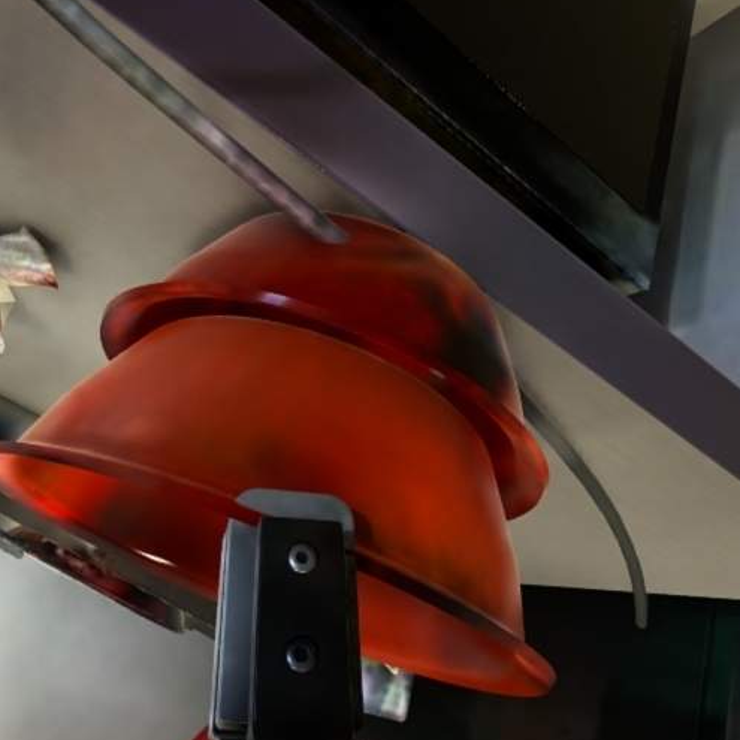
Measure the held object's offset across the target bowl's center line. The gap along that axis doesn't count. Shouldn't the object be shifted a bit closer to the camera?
No
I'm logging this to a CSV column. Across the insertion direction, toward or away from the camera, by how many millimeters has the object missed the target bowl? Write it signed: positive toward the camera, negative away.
28.1
